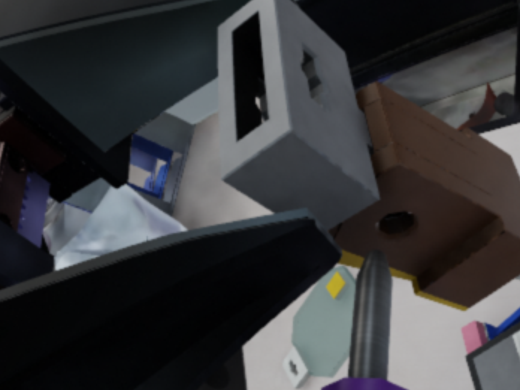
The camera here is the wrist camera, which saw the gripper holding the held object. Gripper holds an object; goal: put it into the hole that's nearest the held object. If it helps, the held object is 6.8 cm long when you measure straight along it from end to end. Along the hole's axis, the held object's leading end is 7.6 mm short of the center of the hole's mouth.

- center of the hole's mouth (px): [397, 225]
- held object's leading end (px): [376, 254]
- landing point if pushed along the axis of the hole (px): [369, 223]

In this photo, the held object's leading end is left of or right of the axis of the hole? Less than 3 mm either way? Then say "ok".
left

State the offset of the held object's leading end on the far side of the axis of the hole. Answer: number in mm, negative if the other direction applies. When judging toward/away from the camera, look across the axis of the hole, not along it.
-2.8

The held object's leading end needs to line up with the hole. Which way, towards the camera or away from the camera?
away

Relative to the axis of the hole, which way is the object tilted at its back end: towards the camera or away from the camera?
towards
